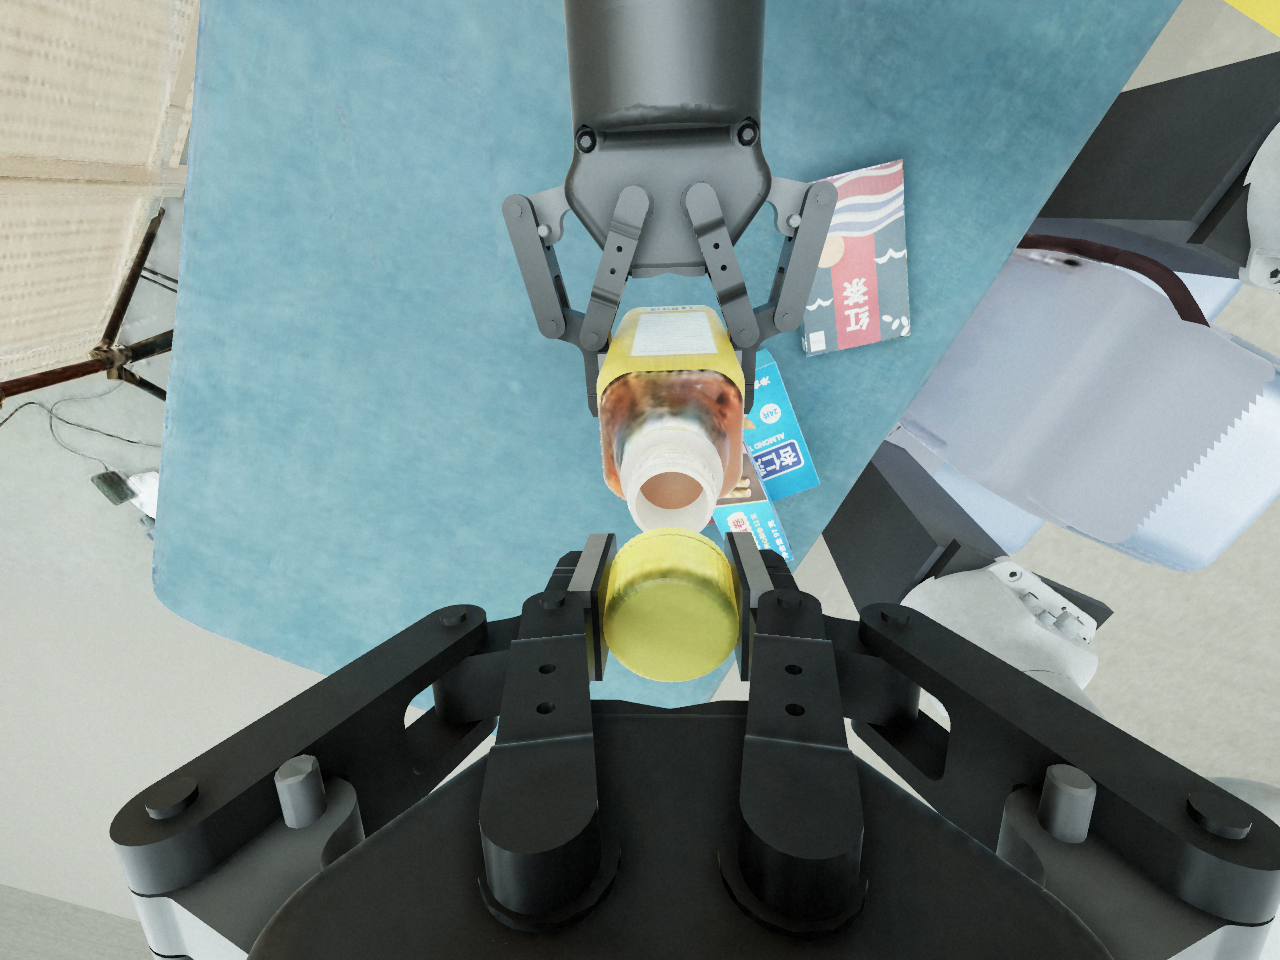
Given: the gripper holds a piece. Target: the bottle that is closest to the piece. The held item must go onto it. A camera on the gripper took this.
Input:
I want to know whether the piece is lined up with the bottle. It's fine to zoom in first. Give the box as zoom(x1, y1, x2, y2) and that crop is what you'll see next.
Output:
zoom(550, 430, 790, 670)
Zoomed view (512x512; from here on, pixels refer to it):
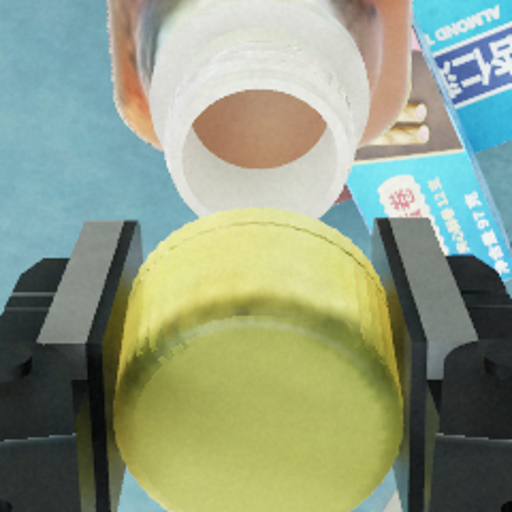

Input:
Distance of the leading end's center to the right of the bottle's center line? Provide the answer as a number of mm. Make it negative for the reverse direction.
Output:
-0.3

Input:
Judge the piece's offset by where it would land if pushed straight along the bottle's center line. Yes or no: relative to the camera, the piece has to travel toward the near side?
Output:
Yes

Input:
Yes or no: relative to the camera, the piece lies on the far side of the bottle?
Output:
Yes

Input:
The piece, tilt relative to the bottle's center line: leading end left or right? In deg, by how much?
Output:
0.3 degrees left

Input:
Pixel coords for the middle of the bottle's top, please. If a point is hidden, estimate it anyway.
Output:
[259, 160]

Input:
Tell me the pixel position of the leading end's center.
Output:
[257, 316]

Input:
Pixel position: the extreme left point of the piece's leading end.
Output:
[127, 315]

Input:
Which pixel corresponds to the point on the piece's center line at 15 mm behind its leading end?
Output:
[257, 396]

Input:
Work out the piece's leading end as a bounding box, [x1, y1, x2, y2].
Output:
[127, 203, 387, 420]

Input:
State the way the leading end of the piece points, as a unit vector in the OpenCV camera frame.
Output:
[0.04, -0.42, 0.90]

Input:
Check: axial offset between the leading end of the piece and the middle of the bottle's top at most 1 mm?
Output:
no

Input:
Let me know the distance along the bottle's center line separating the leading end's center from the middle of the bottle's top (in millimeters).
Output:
28.8

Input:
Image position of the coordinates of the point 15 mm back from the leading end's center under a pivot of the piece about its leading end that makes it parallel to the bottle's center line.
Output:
[256, 395]

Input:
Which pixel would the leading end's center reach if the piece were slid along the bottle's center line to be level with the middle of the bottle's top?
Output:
[257, 198]
